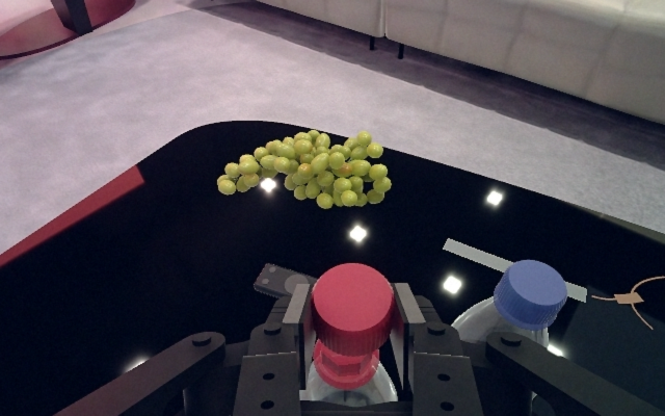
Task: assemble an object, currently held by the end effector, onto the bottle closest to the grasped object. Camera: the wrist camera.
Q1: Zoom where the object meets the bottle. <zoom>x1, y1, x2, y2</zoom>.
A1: <zoom>240, 196, 460, 416</zoom>
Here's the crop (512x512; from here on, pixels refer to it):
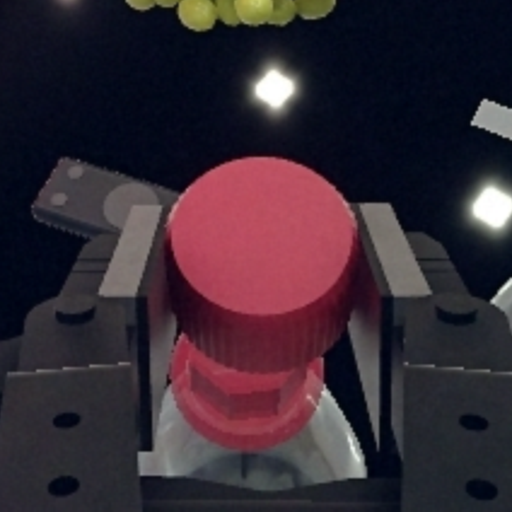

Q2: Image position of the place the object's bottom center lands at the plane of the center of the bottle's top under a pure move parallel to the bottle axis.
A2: (260, 373)

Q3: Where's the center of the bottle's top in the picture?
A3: (246, 333)

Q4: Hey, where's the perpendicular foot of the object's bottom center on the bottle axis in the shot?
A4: (245, 240)

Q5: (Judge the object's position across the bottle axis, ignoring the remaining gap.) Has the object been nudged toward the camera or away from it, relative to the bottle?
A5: Toward it

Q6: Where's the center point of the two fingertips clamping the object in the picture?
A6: (261, 275)

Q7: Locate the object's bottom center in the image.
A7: (261, 283)

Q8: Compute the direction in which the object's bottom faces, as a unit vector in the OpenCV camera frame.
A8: [0.04, 0.69, 0.72]
